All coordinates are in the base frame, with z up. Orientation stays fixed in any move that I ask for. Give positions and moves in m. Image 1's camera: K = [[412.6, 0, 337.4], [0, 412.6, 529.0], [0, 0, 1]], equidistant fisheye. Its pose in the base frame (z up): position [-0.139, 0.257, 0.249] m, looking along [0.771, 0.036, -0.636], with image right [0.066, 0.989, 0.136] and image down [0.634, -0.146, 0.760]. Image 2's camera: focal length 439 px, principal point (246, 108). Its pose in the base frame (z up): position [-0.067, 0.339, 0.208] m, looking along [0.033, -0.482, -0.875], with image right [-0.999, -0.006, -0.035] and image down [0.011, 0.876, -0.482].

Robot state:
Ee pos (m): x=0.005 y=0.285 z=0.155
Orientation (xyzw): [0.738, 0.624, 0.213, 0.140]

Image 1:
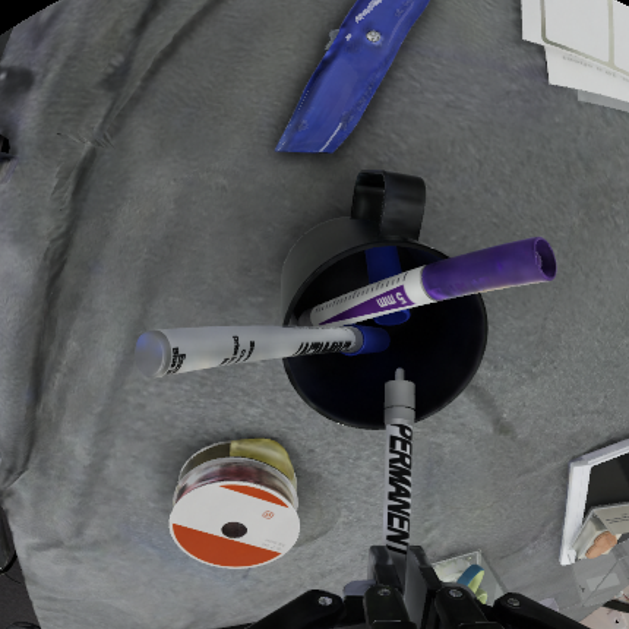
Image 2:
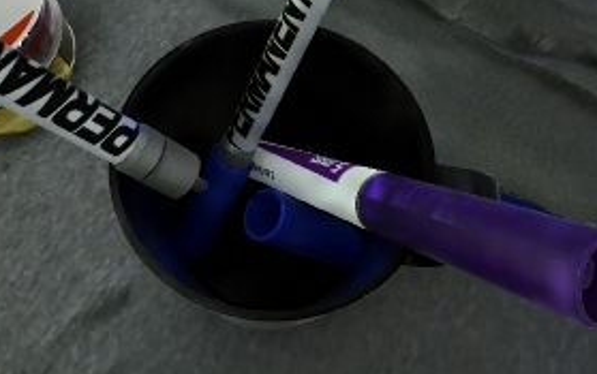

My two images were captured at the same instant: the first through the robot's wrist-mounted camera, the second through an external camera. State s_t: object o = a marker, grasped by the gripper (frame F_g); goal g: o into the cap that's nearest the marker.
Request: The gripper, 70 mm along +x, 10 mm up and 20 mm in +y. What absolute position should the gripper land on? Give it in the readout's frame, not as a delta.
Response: x=0.075 y=0.305 z=0.165
